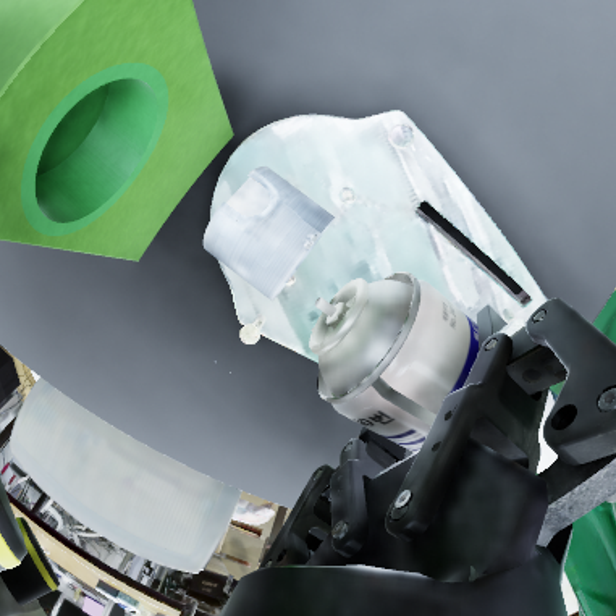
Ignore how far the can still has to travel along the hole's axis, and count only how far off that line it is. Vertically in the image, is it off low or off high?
High
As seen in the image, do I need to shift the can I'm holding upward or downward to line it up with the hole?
downward
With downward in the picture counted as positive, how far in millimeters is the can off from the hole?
-7 mm
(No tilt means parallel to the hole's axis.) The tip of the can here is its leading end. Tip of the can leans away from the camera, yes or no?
No
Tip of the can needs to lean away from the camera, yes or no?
Yes
